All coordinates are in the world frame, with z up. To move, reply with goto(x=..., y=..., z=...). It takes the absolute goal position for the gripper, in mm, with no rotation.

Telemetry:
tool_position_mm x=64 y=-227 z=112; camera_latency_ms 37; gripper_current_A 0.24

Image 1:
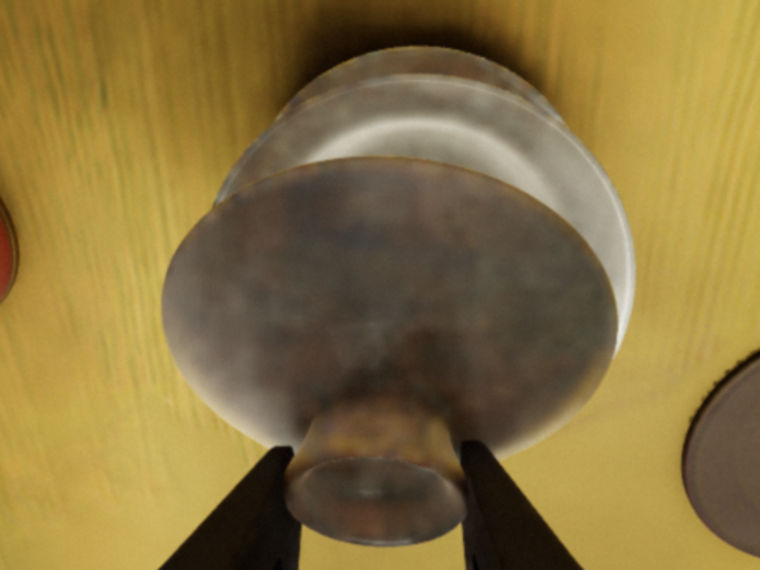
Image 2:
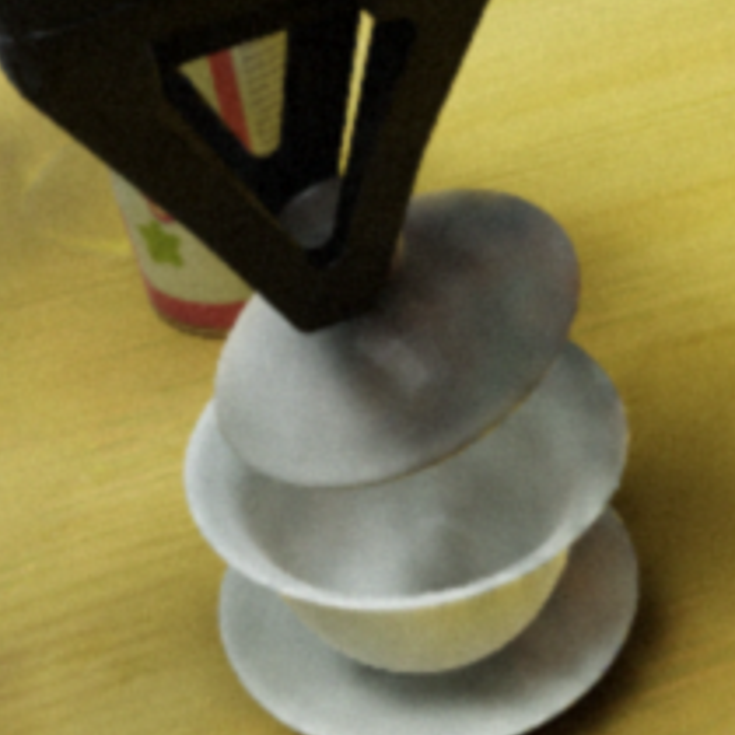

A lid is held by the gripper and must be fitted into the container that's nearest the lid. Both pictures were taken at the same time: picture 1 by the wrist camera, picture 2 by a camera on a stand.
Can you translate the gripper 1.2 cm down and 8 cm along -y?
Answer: goto(x=64, y=-307, z=100)

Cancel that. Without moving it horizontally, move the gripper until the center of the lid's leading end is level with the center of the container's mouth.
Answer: goto(x=64, y=-227, z=90)
